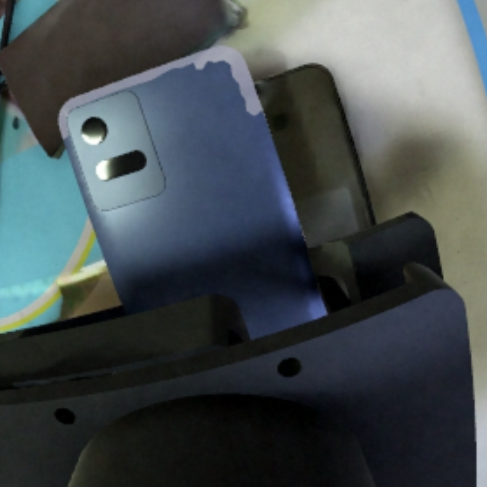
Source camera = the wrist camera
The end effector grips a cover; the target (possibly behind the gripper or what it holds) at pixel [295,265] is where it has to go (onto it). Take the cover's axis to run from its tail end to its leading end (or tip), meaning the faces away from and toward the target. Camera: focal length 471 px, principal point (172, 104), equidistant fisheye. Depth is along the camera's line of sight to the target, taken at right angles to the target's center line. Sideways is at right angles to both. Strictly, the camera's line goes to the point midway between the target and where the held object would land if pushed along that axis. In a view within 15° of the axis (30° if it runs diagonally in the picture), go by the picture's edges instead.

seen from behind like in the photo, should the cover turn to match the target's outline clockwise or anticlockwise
clockwise

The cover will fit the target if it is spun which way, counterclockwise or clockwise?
clockwise

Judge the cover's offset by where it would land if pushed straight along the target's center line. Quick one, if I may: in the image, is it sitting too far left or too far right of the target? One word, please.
left

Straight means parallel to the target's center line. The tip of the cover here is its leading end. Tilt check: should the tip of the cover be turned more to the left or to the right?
right

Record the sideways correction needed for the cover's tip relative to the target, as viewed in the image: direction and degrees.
Right, 12°

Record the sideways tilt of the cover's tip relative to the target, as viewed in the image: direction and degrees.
Left, 12°
